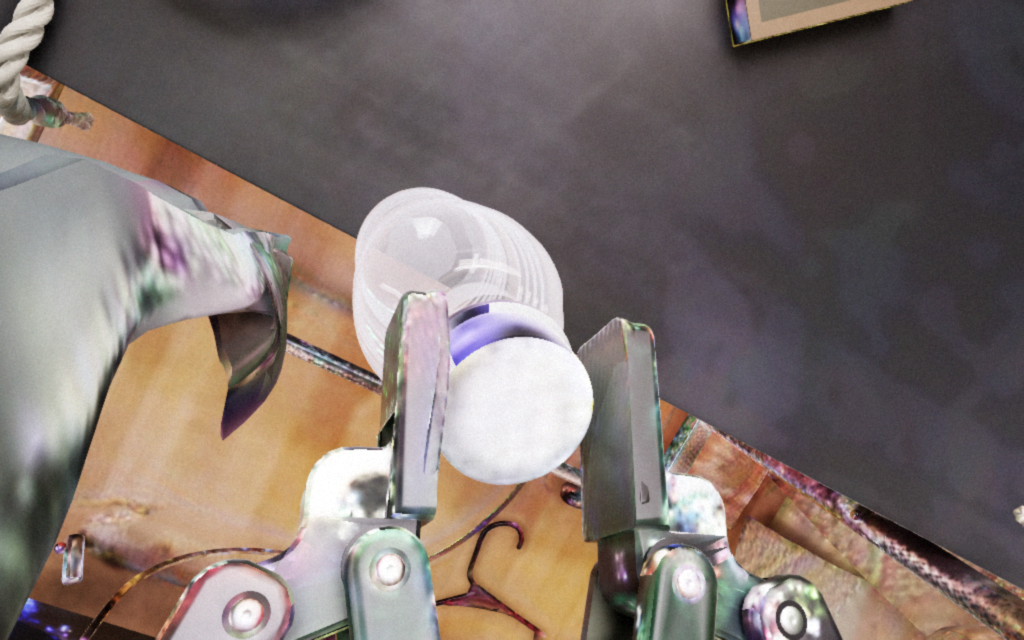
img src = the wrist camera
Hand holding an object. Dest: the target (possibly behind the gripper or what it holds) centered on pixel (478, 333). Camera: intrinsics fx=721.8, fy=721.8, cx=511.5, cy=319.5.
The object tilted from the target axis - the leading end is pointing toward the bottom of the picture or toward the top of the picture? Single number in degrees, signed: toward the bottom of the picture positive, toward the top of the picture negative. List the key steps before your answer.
Leading end at [494, 374]
10 mm back along its center line: [505, 396]
If it were straight, that would be at [504, 388]
The difference has a component of 7.7 px toward the bottom of the picture
At about 5.11 px/mm, that's 7.7 / 5.11 = 1.5 mm
Its rear end leans asin(1.5 / 10) = 9° that way, so its leading end points toward the top of the picture
Final answer: -9

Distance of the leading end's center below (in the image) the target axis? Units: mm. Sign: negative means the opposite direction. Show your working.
Leading end at [494, 374], target at [478, 333]
Gap along the axis ≈ 40.4 mm
Pushed straight on, it lands at [466, 331]
Its miss has a component of 2.3 px toward the top of the picture
Scale that way ≈ 3.83 px/mm
Offset = 2.3 / 3.83 = 0.6 mm
Final answer: -0.6
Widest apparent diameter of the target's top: 144 px
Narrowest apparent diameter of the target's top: 137 px
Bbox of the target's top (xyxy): [406, 261, 548, 401]
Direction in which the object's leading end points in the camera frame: [-0.23, -0.34, 0.91]
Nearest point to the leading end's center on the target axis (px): [510, 376]
